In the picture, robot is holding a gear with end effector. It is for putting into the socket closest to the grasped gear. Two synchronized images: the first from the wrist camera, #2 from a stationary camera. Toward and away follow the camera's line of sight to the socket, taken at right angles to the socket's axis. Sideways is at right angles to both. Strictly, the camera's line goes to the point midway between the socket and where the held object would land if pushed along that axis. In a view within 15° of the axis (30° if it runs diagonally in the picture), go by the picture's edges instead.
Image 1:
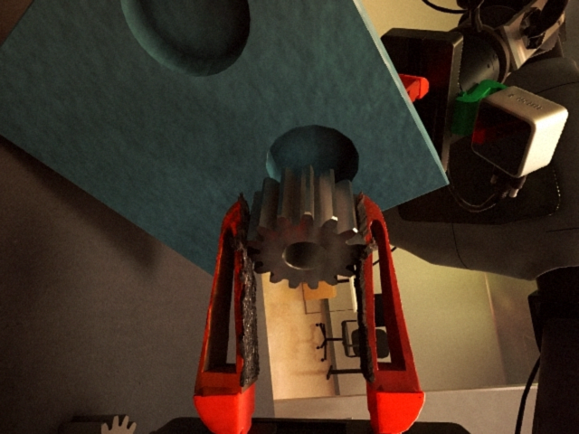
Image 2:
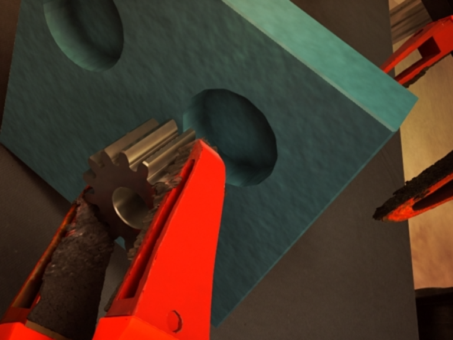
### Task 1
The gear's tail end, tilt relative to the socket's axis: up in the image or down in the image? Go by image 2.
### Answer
Up
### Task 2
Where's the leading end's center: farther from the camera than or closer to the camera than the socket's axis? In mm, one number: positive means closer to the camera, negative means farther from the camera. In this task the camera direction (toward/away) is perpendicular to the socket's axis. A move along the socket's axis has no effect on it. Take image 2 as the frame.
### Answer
-1
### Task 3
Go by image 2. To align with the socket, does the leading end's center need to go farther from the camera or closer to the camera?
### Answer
Closer
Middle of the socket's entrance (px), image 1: (312, 165)
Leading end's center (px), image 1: (305, 206)
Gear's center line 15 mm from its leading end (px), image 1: (305, 234)
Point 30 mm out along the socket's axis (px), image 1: (312, 212)
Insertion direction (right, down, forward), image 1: [0.05, -0.73, 0.68]
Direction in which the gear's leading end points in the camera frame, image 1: [0.04, -0.71, 0.71]
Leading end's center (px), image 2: (176, 172)
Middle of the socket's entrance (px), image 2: (228, 139)
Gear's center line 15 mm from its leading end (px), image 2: (150, 192)
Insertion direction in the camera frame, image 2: [0.51, -0.49, 0.71]
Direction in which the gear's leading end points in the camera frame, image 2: [0.52, -0.46, 0.72]
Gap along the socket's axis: 30 mm
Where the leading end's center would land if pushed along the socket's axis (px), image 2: (220, 134)
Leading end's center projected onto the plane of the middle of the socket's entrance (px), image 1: (306, 160)
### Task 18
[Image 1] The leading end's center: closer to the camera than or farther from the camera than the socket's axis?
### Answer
Closer
